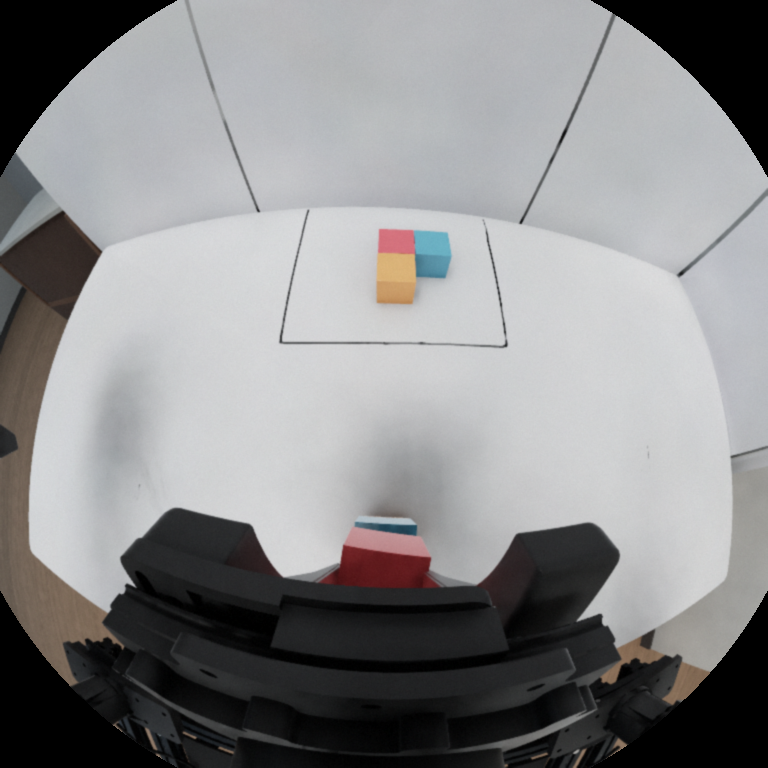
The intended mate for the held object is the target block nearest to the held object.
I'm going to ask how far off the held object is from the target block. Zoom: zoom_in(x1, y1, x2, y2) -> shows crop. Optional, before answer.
zoom_in(310, 500, 440, 630)
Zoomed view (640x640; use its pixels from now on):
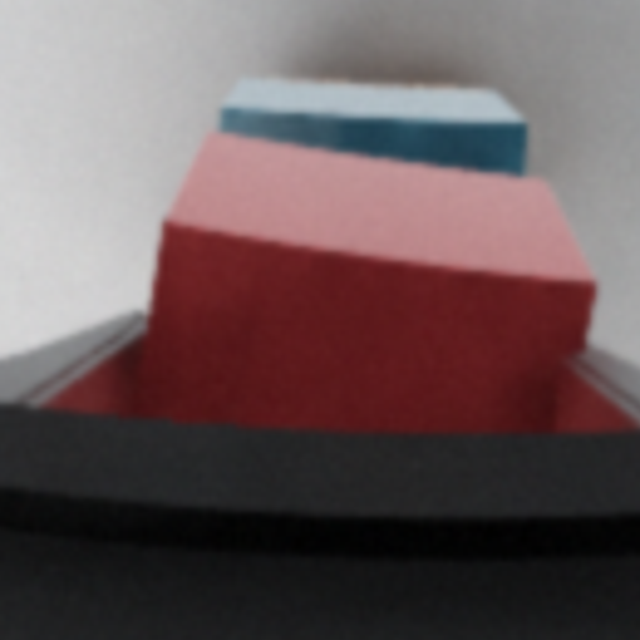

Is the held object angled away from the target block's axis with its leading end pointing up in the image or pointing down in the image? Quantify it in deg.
Up, 5°

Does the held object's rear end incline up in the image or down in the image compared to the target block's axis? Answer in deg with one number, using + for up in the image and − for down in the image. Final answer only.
-5

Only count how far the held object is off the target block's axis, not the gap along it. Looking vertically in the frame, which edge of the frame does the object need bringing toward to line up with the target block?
The top edge

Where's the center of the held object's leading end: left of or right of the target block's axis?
Left

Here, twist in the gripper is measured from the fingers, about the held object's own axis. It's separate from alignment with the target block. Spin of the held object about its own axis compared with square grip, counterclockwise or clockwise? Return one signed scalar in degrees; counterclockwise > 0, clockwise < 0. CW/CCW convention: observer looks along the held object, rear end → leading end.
-7

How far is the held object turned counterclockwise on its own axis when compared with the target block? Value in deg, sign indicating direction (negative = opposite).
-6

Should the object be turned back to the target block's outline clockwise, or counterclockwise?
counterclockwise
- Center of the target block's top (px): (365, 263)
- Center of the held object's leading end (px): (350, 312)
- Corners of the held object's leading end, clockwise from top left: (207, 129), (546, 179), (488, 475), (158, 427)
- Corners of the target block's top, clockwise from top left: (218, 105), (529, 121), (510, 407), (201, 392)
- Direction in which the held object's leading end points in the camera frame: [0.00, 0.25, 0.97]
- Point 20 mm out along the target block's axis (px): (368, 299)

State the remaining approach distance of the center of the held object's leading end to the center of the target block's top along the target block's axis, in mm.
Hard to tell when looking along the axis: about 16 to 37 mm. A look from the side would settle it.
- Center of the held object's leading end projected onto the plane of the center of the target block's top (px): (349, 277)
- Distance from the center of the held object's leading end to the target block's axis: 2.9 mm
